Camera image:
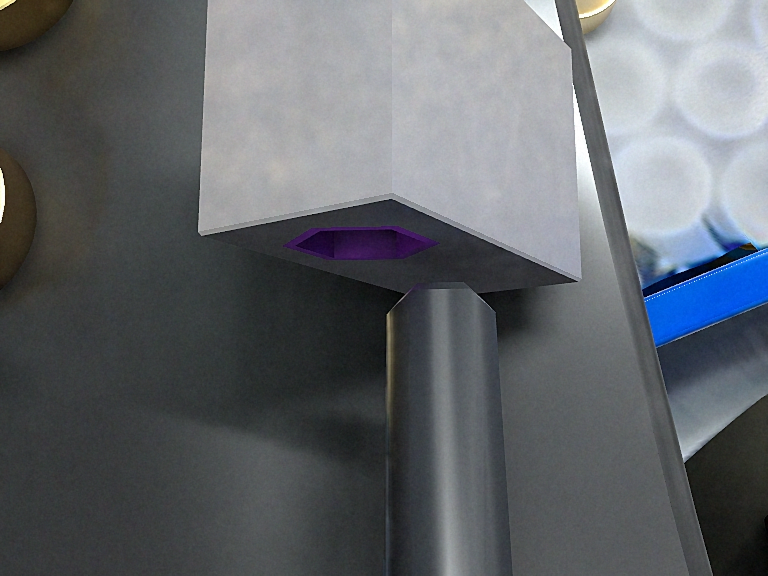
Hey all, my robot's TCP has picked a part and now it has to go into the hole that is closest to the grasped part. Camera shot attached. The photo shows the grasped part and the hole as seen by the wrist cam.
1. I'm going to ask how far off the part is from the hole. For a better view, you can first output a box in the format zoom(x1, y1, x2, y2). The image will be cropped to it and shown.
zoom(260, 126, 710, 576)
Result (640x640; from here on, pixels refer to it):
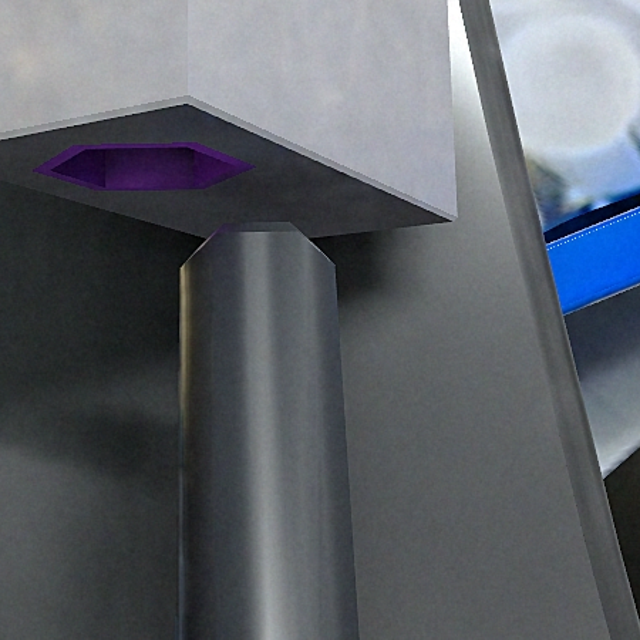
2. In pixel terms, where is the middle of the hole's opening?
(143, 168)
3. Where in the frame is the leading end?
(256, 251)
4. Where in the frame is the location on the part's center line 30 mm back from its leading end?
(263, 515)
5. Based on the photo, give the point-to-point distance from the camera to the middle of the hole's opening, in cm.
12.9 cm
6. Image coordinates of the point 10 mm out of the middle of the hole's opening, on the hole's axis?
(142, 261)
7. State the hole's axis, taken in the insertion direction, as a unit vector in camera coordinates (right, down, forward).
[0.00, -0.98, 0.19]
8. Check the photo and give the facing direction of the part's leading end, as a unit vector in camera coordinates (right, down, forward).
[0.01, -0.85, 0.53]
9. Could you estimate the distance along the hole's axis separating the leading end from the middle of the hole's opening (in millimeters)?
7.8 mm
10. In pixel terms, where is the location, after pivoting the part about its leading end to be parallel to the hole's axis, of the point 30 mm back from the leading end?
(260, 530)
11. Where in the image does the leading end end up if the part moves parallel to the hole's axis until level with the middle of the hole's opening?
(255, 182)
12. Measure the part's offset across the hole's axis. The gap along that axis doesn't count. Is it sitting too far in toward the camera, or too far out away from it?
Too far out away from it
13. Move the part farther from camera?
No
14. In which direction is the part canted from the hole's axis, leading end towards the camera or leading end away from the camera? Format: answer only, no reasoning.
Away
